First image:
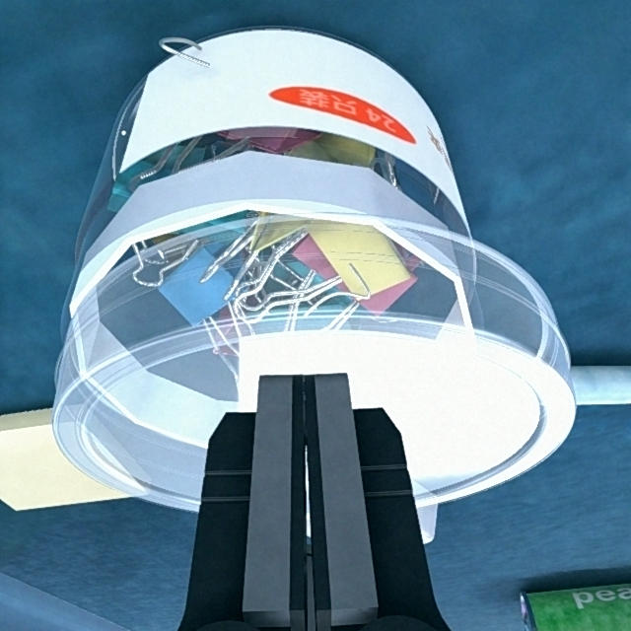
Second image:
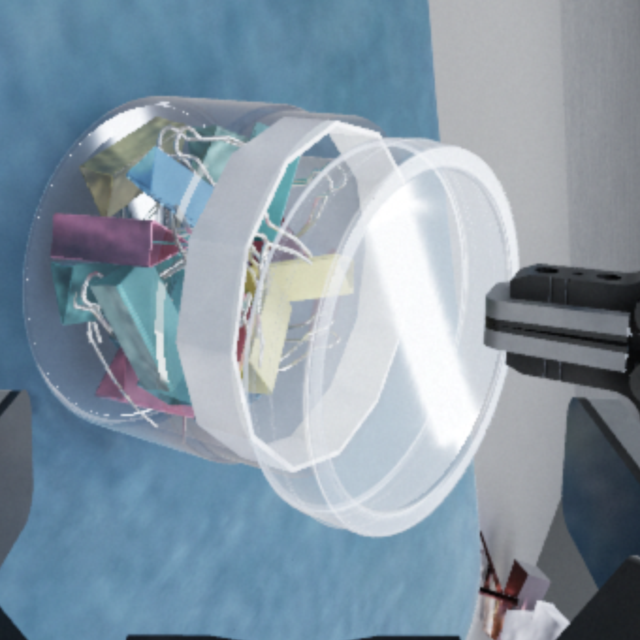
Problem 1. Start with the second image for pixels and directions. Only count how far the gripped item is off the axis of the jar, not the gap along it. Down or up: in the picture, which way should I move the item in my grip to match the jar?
up

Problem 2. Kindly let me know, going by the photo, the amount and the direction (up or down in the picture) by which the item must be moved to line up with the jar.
Up, 6.0 mm

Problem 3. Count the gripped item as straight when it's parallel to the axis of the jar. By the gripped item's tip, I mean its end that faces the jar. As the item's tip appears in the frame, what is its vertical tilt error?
Tip tilted up

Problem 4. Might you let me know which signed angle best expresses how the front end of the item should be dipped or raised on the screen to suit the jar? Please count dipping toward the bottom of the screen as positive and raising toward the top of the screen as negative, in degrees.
+3°

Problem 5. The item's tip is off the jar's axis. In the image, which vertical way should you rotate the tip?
Down

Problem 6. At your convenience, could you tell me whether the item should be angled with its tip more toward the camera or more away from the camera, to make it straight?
Toward

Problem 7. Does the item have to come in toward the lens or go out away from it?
in

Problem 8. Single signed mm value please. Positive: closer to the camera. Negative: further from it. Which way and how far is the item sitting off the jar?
-8.5

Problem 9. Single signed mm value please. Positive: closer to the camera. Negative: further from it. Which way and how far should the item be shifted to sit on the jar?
8.5
